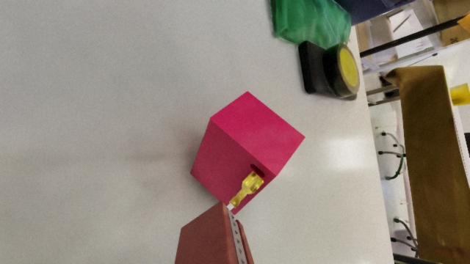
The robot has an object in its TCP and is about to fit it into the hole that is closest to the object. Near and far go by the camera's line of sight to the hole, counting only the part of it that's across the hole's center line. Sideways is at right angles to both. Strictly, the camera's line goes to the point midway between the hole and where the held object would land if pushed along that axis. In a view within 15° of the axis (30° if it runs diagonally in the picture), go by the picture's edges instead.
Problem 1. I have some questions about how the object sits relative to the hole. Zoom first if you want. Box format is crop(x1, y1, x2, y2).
crop(200, 120, 300, 220)
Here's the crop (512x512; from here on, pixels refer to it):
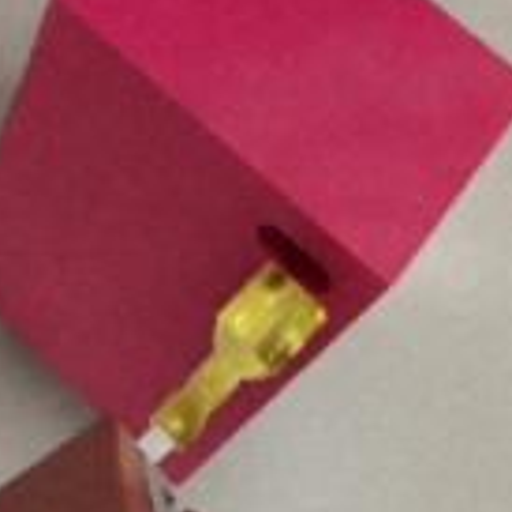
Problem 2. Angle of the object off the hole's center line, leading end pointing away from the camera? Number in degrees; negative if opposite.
-10
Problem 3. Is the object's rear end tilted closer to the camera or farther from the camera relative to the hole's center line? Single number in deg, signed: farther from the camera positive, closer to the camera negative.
10
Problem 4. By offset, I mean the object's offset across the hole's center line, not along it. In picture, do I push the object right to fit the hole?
No
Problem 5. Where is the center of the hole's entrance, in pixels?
(293, 258)
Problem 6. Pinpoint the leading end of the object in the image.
(300, 285)
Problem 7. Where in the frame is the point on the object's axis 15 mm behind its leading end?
(195, 410)
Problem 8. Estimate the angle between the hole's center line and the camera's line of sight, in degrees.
54
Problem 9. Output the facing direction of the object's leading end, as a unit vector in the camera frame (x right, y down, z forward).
[0.64, -0.60, 0.48]
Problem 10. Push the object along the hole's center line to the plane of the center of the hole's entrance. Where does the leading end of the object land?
(309, 273)
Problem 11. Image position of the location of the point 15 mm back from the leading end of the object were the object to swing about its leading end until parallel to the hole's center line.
(206, 402)
